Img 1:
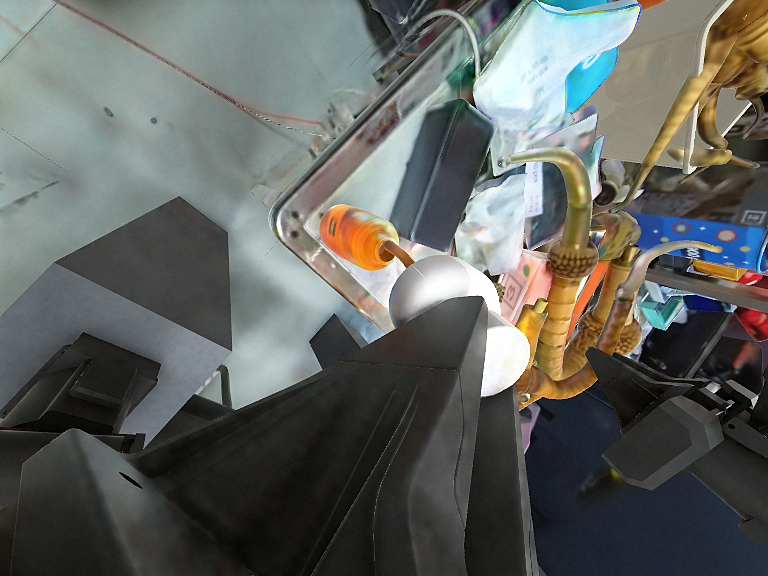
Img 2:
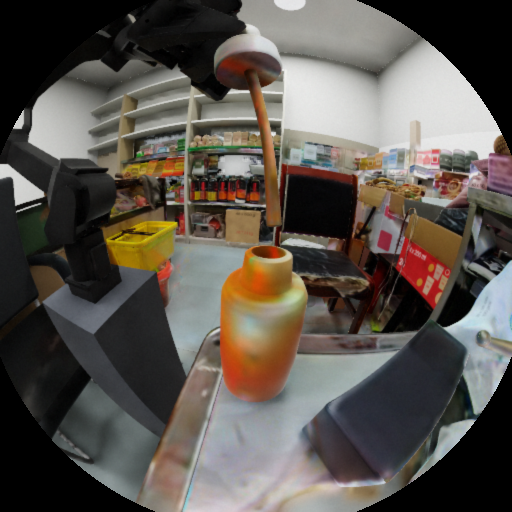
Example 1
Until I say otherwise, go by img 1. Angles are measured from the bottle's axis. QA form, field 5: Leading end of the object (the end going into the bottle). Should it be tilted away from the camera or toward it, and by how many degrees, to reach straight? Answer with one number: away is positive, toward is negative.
-14.3°
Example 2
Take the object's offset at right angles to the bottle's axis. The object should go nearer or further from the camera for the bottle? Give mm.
Further, 7 mm.
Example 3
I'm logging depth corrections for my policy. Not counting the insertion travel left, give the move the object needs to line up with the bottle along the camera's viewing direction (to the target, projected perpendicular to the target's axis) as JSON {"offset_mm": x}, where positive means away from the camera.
{"offset_mm": 7}
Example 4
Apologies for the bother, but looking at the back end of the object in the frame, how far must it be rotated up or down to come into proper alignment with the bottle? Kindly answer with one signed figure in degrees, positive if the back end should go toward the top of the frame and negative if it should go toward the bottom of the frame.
+6.9°
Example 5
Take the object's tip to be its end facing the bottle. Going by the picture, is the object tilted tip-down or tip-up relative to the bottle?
tip-up
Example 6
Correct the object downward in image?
Yes
